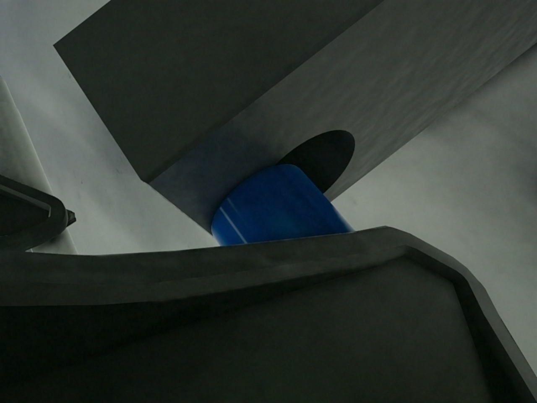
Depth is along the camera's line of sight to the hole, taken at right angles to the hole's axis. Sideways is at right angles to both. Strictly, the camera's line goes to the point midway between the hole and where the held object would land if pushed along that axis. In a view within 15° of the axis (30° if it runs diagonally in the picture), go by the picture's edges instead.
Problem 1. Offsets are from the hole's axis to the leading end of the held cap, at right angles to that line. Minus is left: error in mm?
-6.9 mm
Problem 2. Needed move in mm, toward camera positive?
-3.3 mm
